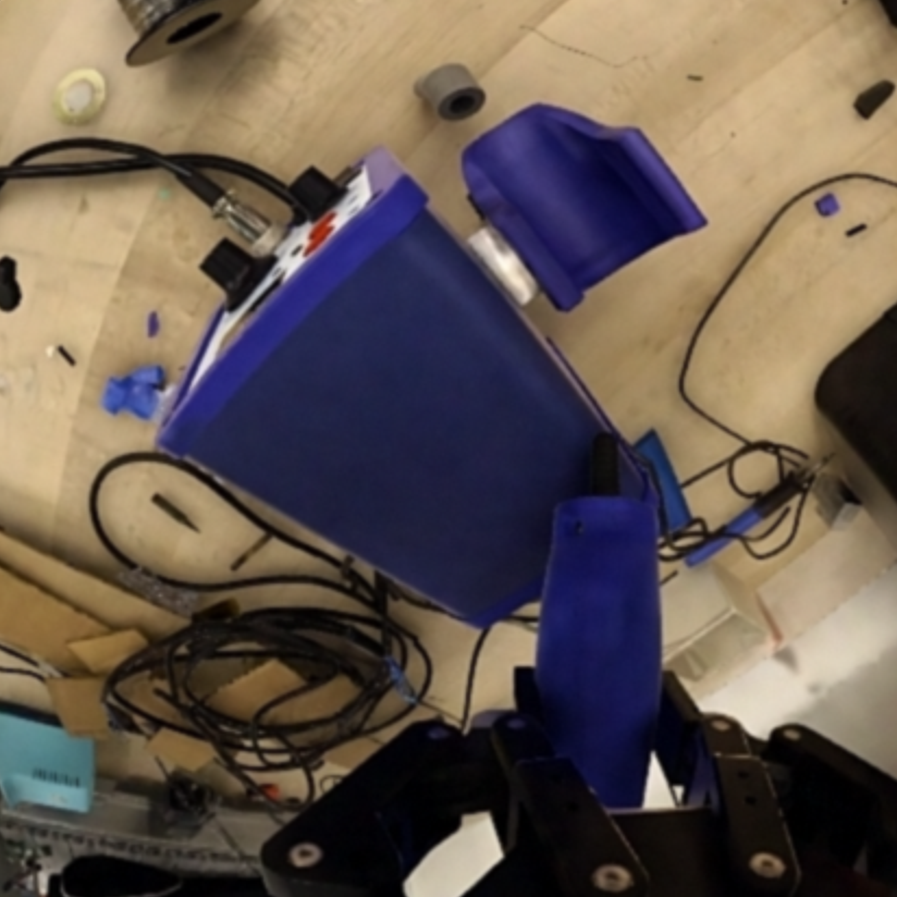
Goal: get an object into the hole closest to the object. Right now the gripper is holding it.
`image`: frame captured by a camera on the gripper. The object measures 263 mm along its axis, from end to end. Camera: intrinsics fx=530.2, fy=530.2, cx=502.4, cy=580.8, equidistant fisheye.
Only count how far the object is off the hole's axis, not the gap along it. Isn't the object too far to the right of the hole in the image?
No

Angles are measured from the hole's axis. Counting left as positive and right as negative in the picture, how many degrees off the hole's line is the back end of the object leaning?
21°

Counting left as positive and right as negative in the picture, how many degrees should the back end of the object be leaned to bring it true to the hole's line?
-21°

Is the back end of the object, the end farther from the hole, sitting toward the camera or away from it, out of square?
Toward the camera

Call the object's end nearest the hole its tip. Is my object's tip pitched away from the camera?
Yes.

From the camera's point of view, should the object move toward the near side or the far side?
Toward the near side.
